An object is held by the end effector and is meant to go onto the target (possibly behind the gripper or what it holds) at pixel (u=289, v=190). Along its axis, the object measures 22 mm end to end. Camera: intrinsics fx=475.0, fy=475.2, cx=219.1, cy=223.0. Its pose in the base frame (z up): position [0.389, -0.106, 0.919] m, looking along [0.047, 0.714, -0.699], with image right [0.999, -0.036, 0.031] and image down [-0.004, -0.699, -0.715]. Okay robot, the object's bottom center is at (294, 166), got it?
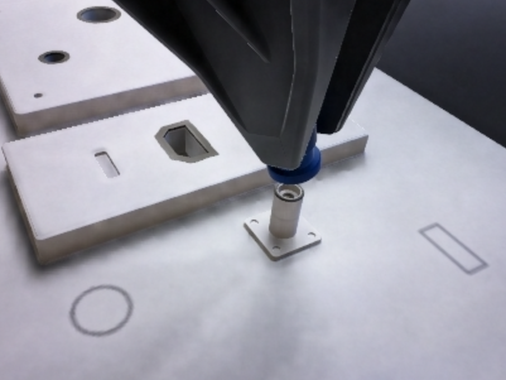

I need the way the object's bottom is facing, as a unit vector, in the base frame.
[0.26, 0.10, -0.96]
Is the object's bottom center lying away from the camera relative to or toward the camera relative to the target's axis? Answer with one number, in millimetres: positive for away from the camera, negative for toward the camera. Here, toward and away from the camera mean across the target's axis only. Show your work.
Bottom at (294, 166), target at (289, 190)
Gap along the axis ≈ 10.1 mm
Pushed straight on, it lands at (289, 195)
Its miss has a component of 5.1 px toward the camera
Scale that way ≈ 2.33 px/mm
Offset = 5.1 / 2.33 = 2.2 mm
Answer: -2.2
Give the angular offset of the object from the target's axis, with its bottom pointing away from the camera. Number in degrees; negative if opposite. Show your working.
Bottom at (294, 166)
10 mm back along its center line: (290, 137)
If it were straight, that would be at (300, 133)
The difference has a component of 3.8 px toward the camera
At about 2.29 px/mm, that's 3.8 / 2.29 = 1.7 mm
Its back end leans asin(1.7 / 10) = 10° that way, so its bottom points away from the camera
Answer: 10
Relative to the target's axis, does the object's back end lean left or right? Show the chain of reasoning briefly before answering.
Bottom at (294, 166)
10 mm back along its center line: (290, 137)
If it were straight, that would be at (300, 133)
The difference has a component of 9.3 px left
At about 4.13 px/mm, that's 9.3 / 4.13 = 2.3 mm
Its back end leans asin(2.3 / 10) = 13° that way, so its bottom points right
Answer: Left
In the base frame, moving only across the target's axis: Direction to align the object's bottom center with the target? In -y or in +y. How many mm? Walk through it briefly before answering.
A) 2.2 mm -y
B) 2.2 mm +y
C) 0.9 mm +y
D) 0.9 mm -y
Move right ≈ -0.2 mm, along [0.97, -0.25, 0.00]
Move away from the camera ≈ 2.2 mm, along [0.25, 0.97, 0.00]
y: -0.2 × -0.25 + 2.2 × 0.97 = 2.2 mm
Answer: B
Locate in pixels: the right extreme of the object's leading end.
(321, 166)
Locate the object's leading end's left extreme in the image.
(267, 166)
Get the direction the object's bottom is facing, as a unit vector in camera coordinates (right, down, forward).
[0.22, 0.61, 0.76]
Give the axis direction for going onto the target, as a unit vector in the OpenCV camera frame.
[-0.03, 0.71, 0.70]
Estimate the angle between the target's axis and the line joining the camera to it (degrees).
50
